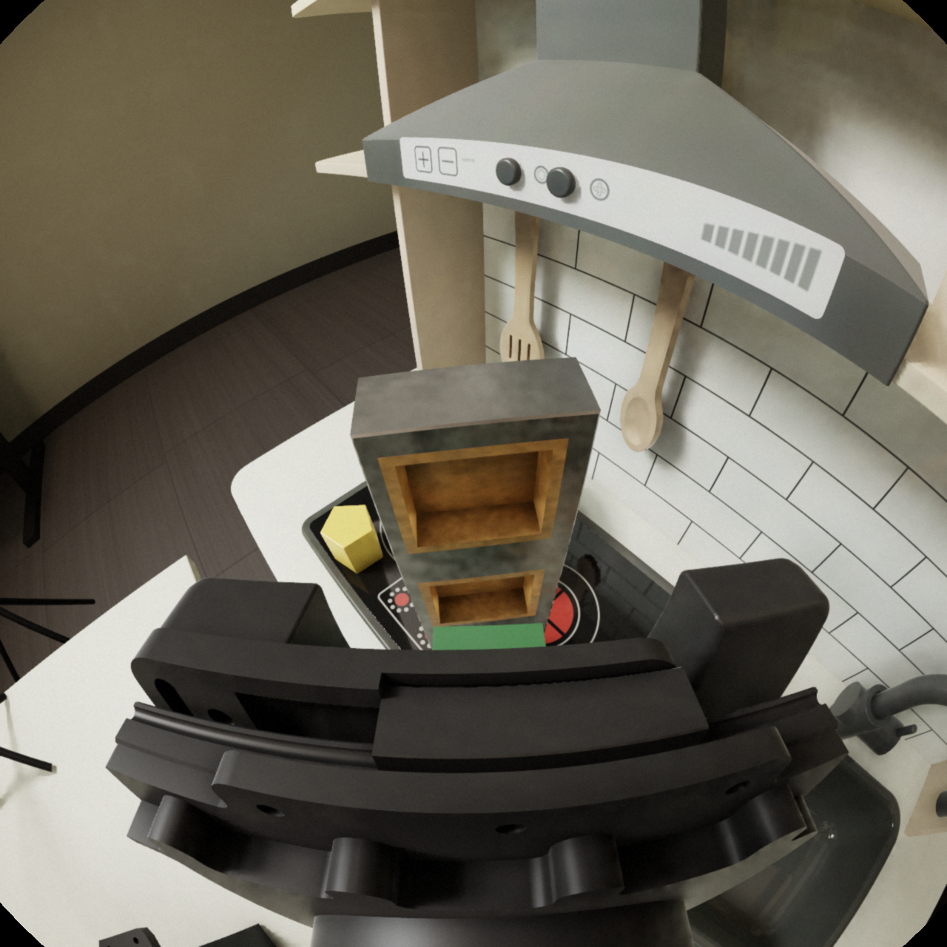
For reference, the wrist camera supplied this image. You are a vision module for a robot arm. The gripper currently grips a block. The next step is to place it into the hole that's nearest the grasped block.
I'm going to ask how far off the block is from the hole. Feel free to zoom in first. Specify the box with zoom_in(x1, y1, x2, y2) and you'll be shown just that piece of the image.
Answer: zoom_in(360, 460, 580, 680)
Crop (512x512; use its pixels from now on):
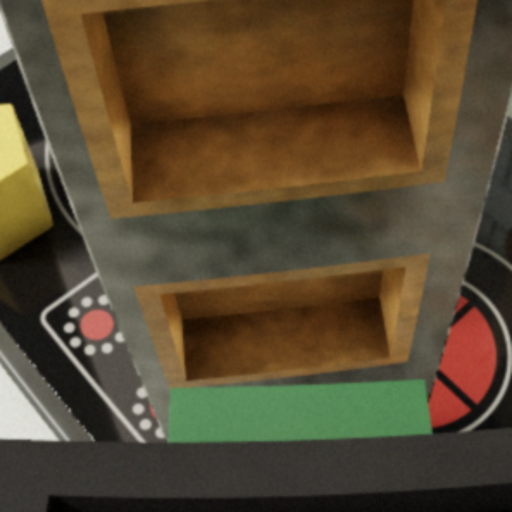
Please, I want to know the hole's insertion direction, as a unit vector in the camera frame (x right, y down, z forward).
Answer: [-0.10, -0.75, 0.65]
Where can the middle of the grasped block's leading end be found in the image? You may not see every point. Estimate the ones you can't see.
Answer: (297, 447)
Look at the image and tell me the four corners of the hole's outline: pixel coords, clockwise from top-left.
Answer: (159, 294), (406, 266), (390, 357), (185, 380)
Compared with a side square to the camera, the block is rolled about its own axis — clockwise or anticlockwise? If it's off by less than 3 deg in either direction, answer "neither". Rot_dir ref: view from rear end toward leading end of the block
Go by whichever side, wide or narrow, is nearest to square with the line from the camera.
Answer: neither
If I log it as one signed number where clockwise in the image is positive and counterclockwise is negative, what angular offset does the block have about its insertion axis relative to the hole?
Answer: 2°
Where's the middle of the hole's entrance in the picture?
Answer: (286, 330)
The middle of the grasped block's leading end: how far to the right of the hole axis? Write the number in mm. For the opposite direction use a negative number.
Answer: -1
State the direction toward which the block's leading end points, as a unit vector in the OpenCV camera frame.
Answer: [-0.02, -0.59, 0.81]
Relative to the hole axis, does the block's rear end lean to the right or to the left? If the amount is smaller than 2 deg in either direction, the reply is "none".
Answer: Left
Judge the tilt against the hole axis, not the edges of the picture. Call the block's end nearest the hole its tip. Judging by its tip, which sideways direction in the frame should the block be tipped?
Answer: Left
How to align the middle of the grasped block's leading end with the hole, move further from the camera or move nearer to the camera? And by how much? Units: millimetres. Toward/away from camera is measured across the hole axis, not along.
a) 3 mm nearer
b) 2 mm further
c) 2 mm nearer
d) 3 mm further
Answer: d
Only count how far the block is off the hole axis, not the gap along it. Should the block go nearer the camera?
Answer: No
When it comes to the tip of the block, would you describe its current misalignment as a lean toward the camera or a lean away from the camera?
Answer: Away
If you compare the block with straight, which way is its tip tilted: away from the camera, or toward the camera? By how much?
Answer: Away from the camera, 14 degrees
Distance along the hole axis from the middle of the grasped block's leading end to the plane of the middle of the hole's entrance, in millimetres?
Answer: 23 mm
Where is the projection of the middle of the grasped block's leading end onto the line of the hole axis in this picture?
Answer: (301, 453)
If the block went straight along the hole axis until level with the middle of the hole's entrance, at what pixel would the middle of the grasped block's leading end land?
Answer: (282, 322)
